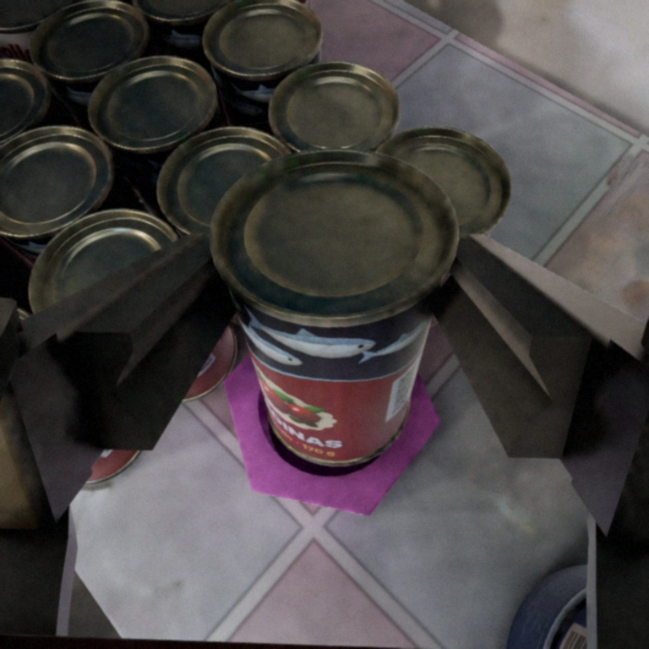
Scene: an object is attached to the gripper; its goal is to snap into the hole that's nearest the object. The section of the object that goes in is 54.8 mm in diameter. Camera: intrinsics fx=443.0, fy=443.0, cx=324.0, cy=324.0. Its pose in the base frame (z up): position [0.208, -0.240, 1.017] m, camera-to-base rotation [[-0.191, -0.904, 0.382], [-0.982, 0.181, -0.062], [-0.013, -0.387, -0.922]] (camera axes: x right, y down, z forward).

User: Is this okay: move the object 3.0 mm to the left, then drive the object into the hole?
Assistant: Not yet. Swing the object's top 12.4 degrees toward the bottom of the picture, pivoting on its leading end. Then make that move, and slide it straight in.

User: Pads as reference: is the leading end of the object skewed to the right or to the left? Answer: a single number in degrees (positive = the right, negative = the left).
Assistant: +0.7

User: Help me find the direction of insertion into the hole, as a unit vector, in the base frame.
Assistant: [0.00, 0.00, -1.00]

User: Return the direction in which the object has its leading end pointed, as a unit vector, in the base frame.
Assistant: [-0.21, 0.02, -0.98]

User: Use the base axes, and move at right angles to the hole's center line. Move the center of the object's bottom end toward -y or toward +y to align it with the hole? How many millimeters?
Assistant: +y, 2.9 mm

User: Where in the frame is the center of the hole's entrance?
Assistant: (329, 401)

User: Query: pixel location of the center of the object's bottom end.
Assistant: (337, 395)

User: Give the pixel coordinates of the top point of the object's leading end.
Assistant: (336, 335)

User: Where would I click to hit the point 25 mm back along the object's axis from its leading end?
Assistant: (336, 362)

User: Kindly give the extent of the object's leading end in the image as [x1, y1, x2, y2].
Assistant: [266, 335, 409, 467]

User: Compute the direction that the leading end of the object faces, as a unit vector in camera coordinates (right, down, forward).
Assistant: [0.03, 0.58, 0.82]

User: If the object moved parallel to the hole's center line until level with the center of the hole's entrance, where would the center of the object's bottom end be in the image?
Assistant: (336, 401)

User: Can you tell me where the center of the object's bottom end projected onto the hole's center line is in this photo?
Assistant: (329, 395)
